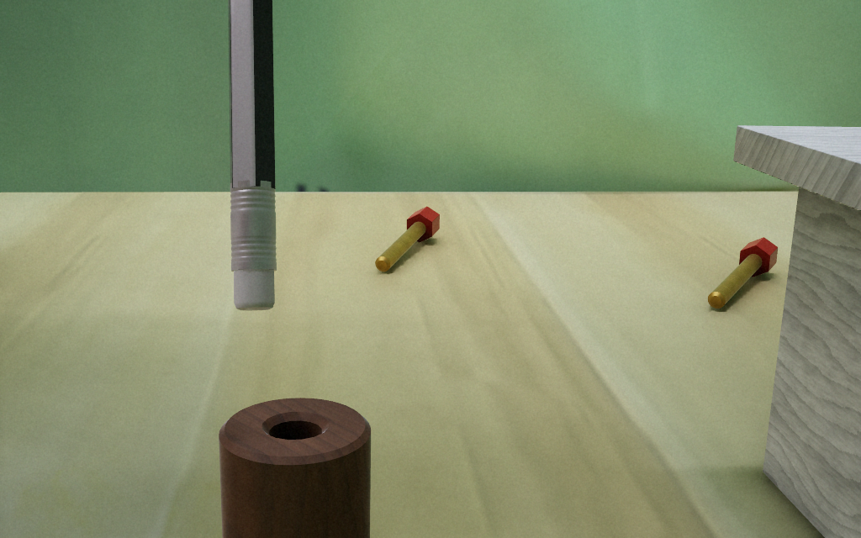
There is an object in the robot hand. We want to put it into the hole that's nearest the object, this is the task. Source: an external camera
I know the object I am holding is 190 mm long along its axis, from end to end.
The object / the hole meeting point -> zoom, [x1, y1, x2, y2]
[90, 90, 490, 490]
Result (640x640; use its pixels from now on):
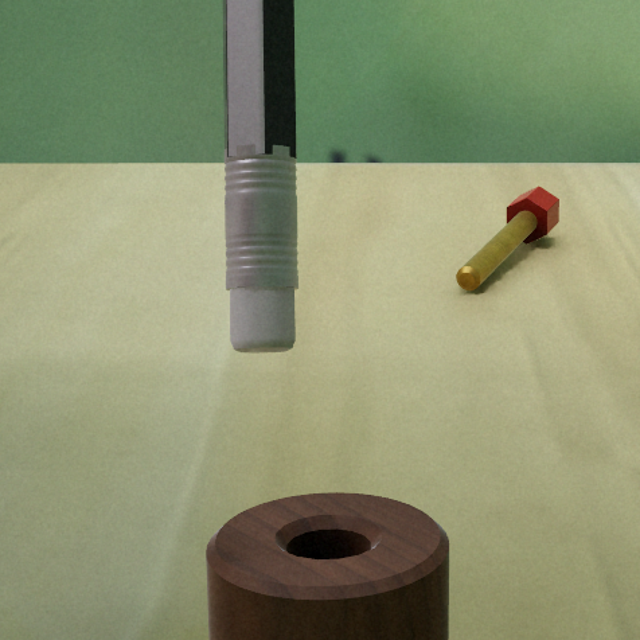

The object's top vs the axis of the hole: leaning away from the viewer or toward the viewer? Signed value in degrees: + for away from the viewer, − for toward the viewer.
20

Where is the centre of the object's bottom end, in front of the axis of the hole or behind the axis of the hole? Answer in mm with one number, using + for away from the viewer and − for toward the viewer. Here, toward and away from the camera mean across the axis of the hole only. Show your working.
Leading end at (263, 351), hole at (328, 536)
Gap along the axis ≈ 21.2 mm
Pushed straight in, it lands at (267, 541)
Its miss has a component of 2.3 px toward the viewer
Scale that way ≈ 3.91 px/mm
Offset = 2.3 / 3.91 = 0.6 mm
Answer: -0.6

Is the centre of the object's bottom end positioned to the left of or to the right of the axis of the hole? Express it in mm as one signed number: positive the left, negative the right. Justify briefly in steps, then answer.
Leading end at (263, 351), hole at (328, 536)
Gap along the axis ≈ 21.2 mm
Pushed straight in, it lands at (267, 541)
Its miss has a component of 61.2 px to the left
Scale that way ≈ 9.44 px/mm
Offset = 61.2 / 9.44 = 6.5 mm
Answer: 6.5
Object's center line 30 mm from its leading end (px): (259, 65)
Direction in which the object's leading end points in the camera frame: [0.03, 1.00, -0.08]
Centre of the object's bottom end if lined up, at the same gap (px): (326, 348)
